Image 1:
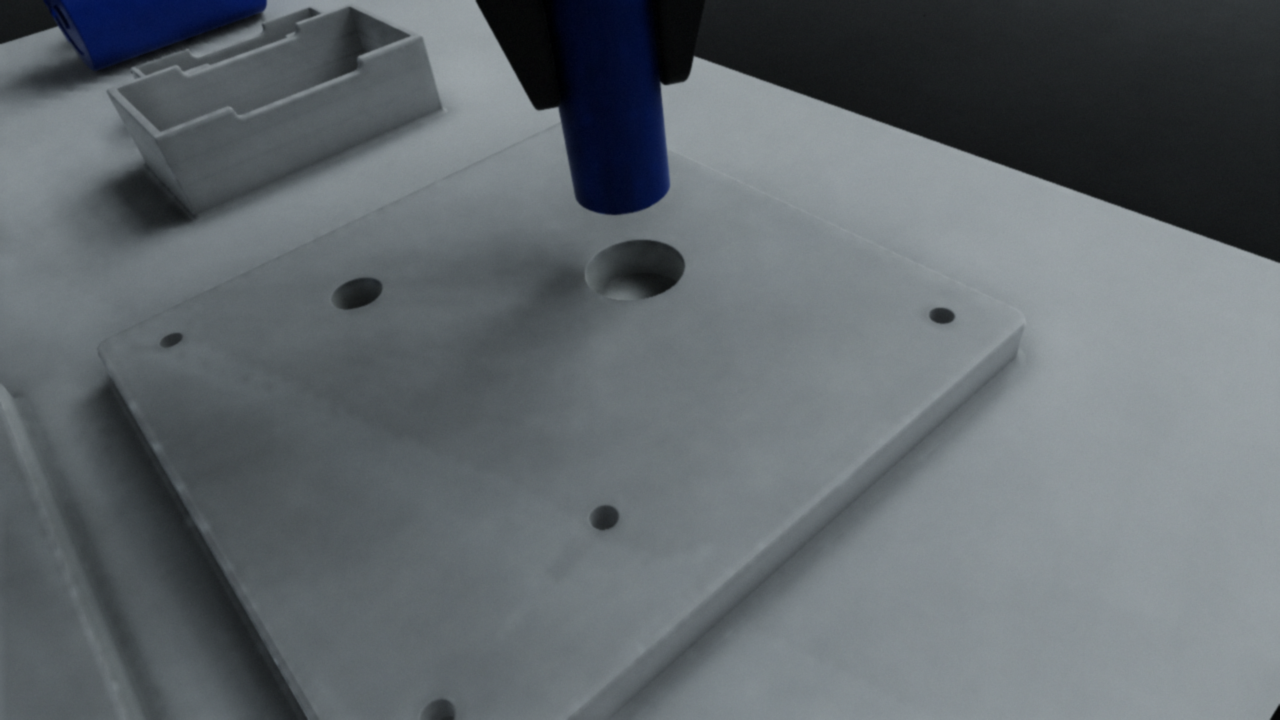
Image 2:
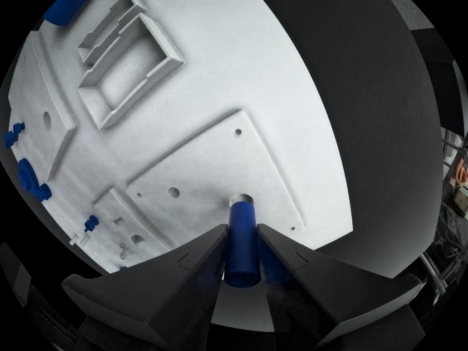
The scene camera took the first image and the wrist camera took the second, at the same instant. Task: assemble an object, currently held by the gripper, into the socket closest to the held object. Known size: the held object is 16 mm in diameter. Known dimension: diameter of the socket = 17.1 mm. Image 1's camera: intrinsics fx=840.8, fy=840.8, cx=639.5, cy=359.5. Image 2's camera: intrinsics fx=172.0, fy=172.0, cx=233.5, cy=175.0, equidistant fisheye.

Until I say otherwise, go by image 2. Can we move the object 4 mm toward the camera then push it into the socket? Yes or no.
No. That move goes the wrong way. Move the object 4 mm away from the camera. Then guide it straight in.
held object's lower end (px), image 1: (622, 190)
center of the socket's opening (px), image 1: (634, 268)
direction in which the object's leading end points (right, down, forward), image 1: [0.11, 0.74, 0.66]
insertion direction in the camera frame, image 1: [0.10, 0.73, 0.67]
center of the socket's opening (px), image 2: (241, 203)
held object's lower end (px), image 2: (242, 210)
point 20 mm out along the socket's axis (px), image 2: (241, 223)
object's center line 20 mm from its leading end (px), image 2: (242, 233)
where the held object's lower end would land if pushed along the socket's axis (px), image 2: (242, 198)
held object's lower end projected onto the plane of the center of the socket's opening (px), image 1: (631, 254)
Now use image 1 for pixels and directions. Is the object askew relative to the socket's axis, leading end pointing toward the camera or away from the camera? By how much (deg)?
1 degree toward
